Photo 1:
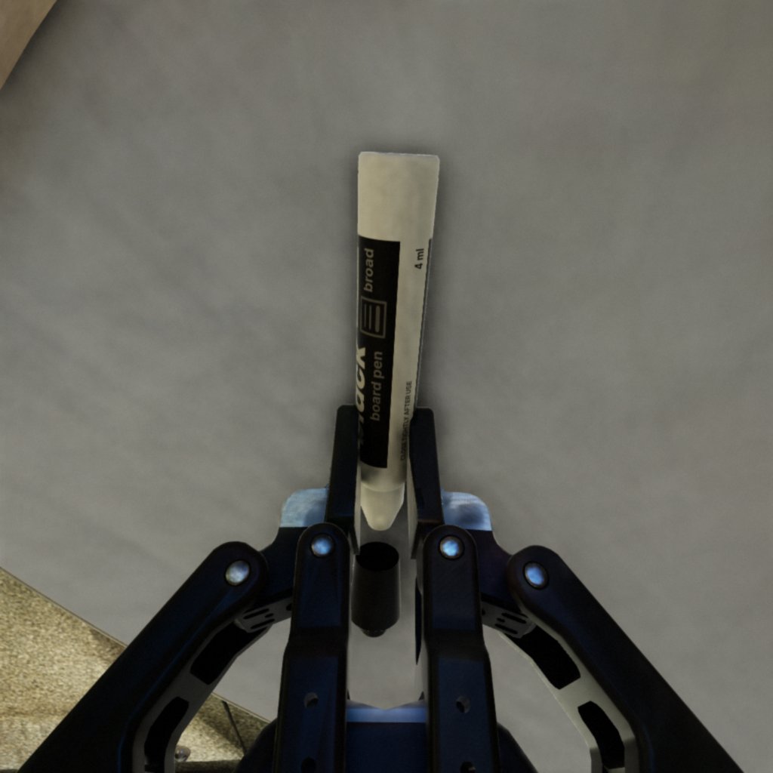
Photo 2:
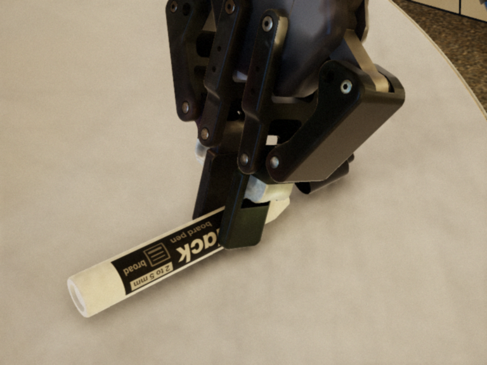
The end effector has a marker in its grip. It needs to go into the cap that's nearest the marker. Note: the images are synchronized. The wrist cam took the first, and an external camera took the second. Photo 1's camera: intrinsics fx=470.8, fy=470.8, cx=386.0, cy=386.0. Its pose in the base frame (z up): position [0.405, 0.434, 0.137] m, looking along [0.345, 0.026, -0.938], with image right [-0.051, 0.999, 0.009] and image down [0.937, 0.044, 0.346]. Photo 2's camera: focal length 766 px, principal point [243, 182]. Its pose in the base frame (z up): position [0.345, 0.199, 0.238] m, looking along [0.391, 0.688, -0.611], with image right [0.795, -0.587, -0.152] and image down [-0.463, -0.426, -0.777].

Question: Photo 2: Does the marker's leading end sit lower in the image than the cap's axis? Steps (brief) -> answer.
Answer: Leading end at [284, 197], cap at [301, 180]
Gap along the axis ≈ 10.8 mm
Pushed straight in, it lands at [301, 186]
Its miss has a component of 5.6 px down in the image
Scale that way ≈ 2.07 px/mm
Offset = 5.6 / 2.07 = 2.7 mm
Answer: Yes
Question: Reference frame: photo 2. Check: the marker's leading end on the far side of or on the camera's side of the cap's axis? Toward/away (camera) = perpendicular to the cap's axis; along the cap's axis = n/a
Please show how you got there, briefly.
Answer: Photo 2: leading end at [284, 197], cap at [301, 180]
Photo 1: leading end at [379, 521], cap at [377, 556]
Let g be the gap along the axis, d the offset away from photo 2's camera, and s the offset downward in photo 2
s ≈ 2.7 mm
In photo 2 it looks 11.1 mm out along the axis: 0.89 g + 0.45 d = 11.1
In photo 1 it looks 0.3 mm across the axis (right is positive): 0.7 d - 0.72 s = 0.3
Solving: g = 10.9 mm, d = 3.2 mm
Answer: Far side
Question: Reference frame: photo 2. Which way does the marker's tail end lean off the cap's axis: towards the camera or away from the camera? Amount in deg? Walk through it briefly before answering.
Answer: If it were straight, the marker would be seen about 65° from end-on
It's seen about 60° from end-on
Its tail end leans 65 - 60 = 5° towards the camera, so its leading end points away from the camera
Answer: 5° towards
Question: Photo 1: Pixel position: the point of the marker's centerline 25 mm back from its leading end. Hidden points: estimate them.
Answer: [383, 460]
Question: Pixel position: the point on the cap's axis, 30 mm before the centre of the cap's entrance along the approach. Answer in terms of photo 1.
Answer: [381, 478]
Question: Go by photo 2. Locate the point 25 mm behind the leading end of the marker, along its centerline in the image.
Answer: [242, 217]
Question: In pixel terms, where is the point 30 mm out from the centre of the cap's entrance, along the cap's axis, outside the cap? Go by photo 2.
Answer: [252, 210]
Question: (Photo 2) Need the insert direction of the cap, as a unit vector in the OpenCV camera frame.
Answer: [0.79, -0.47, 0.39]
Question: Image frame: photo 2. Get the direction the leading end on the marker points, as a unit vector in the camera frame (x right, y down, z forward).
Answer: [0.80, -0.37, 0.47]
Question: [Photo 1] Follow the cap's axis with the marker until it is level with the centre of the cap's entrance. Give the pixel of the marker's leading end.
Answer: [378, 548]
